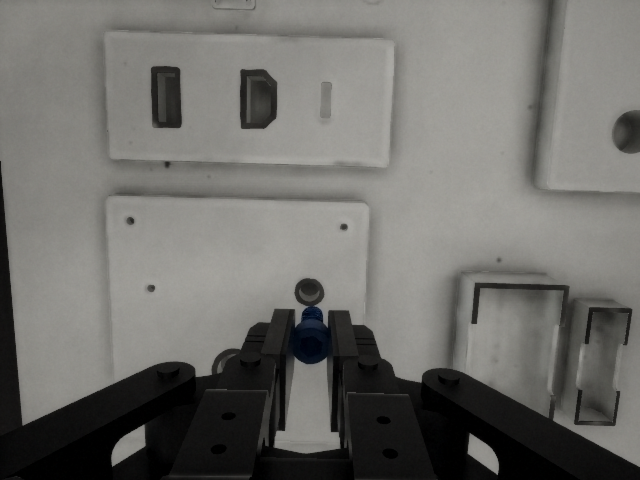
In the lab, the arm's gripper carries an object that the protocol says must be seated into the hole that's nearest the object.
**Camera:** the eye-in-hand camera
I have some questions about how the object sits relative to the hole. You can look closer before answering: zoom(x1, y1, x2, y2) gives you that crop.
zoom(250, 240, 360, 350)
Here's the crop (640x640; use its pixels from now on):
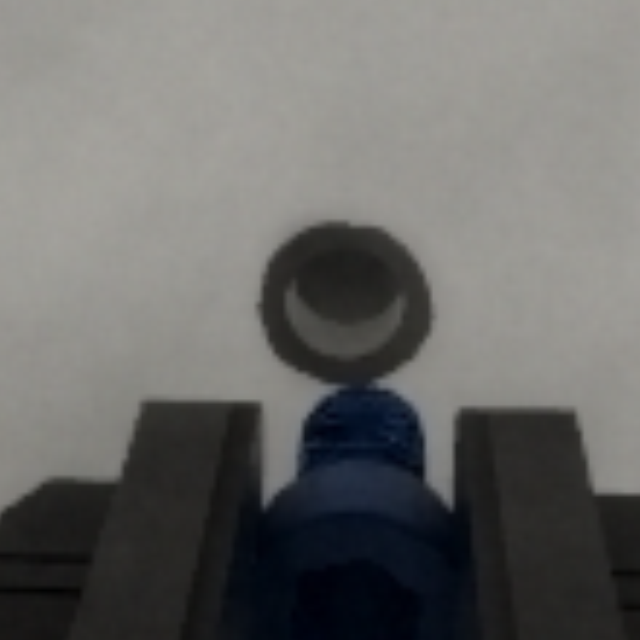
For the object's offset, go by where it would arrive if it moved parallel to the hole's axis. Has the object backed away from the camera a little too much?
Yes
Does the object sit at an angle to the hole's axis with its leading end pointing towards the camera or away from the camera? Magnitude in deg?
1 degree towards
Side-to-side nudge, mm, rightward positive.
-1.9 mm
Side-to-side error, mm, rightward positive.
1.9 mm
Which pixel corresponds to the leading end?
(362, 440)
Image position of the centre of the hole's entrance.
(345, 305)
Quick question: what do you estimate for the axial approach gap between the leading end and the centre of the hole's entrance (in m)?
0.0248
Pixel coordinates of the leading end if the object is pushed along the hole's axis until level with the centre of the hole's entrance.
(368, 332)
